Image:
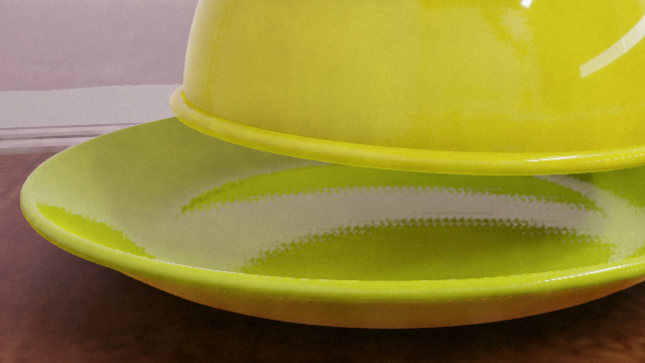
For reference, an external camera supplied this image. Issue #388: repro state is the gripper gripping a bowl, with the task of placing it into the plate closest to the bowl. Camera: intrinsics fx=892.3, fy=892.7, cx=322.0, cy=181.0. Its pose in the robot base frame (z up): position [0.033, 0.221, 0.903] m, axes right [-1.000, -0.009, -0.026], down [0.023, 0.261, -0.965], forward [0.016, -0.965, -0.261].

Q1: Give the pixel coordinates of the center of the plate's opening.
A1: (385, 155)
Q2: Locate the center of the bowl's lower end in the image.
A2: (425, 113)
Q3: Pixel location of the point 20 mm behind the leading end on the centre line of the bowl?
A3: (431, 25)
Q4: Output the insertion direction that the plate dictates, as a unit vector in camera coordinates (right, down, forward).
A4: [0.03, 0.97, 0.26]
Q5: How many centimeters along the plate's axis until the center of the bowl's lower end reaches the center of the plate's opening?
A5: 0.77 cm
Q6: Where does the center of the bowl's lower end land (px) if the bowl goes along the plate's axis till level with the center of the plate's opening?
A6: (425, 146)
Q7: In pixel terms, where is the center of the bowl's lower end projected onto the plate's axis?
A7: (385, 121)
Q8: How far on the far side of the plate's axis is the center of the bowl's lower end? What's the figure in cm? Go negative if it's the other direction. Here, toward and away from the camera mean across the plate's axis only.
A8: 0.92
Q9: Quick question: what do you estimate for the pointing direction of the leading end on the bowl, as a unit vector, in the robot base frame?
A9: [0.07, 0.01, -1.00]
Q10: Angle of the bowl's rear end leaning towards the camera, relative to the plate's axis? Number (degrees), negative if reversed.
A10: -1
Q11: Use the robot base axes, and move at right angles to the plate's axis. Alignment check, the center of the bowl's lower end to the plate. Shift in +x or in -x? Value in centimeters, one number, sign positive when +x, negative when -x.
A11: 0.97
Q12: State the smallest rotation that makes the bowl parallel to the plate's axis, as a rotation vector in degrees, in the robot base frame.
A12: [0, 4, 0]
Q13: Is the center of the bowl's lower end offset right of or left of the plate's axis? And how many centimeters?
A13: right, 0.90 cm
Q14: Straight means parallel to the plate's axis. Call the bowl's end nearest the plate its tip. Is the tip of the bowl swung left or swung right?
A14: It's swung left.
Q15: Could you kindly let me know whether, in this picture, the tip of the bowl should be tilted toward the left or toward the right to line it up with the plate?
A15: The tip should be tilted toward the right.
